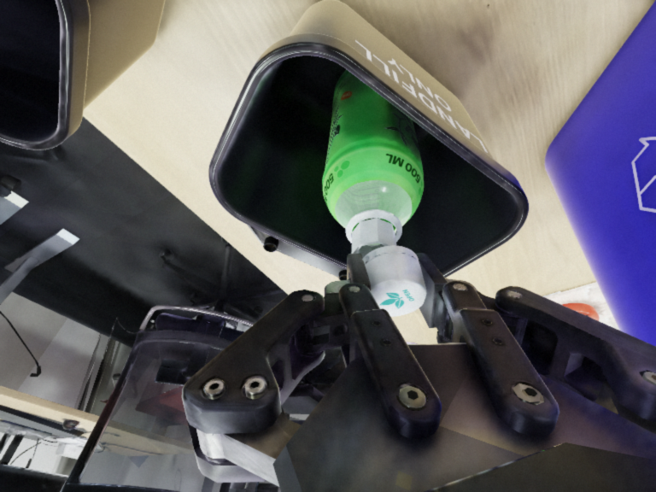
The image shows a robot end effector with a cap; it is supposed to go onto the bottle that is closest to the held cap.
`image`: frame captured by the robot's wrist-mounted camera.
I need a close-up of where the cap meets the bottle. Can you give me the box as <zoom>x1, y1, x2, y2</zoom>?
<zoom>340, 180, 470, 310</zoom>
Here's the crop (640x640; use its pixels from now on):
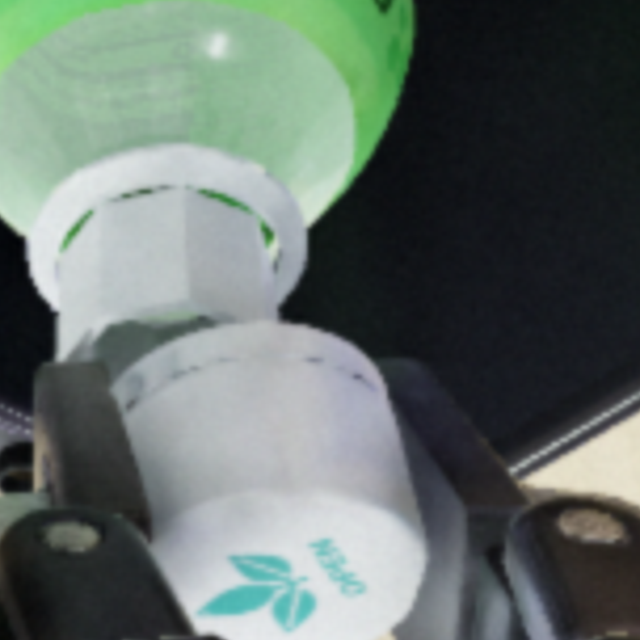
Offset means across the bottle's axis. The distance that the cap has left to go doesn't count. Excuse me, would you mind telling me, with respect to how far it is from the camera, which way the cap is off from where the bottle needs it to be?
Too near the camera
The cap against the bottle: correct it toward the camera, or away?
away
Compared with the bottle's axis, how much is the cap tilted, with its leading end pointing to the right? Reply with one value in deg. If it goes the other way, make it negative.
-5
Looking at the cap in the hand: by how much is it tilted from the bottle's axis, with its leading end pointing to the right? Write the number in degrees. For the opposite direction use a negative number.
-5
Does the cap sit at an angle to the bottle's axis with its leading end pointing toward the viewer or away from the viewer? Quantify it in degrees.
away, 1 degree
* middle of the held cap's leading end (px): (238, 421)
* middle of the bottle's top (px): (170, 377)
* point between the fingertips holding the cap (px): (223, 440)
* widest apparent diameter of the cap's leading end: 294 px
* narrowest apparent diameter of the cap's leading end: 186 px
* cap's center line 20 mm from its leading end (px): (269, 584)
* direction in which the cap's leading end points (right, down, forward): [-0.02, -0.71, 0.70]
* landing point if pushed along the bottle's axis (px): (233, 354)
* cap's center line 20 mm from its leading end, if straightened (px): (249, 587)
